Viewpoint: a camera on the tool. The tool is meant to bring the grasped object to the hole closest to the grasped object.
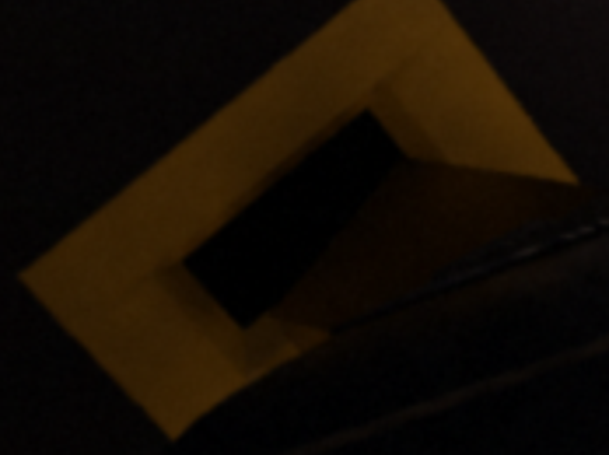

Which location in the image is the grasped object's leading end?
[360, 263]
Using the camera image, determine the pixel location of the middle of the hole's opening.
[313, 229]
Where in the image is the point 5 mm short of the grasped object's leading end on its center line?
[414, 273]
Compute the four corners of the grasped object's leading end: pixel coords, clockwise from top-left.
[403, 156], [449, 211], [317, 372], [267, 317]
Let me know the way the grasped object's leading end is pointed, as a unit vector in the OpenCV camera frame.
[-0.66, -0.01, 0.75]
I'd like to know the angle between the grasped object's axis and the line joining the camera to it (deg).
34
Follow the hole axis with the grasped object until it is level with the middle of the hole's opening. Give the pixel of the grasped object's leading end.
[340, 238]
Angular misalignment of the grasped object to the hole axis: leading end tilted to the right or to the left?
left
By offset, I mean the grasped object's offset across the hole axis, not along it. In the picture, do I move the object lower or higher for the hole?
Move it higher in the picture.
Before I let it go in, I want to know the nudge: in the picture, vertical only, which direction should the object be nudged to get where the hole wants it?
Up
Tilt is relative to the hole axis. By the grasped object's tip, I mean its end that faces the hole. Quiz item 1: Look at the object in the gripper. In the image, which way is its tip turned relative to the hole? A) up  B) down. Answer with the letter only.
B
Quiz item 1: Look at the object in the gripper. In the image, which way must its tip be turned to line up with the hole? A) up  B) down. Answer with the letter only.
A
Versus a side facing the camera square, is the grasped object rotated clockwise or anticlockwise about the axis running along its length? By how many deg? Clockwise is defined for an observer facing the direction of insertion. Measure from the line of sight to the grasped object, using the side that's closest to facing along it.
33 deg clockwise
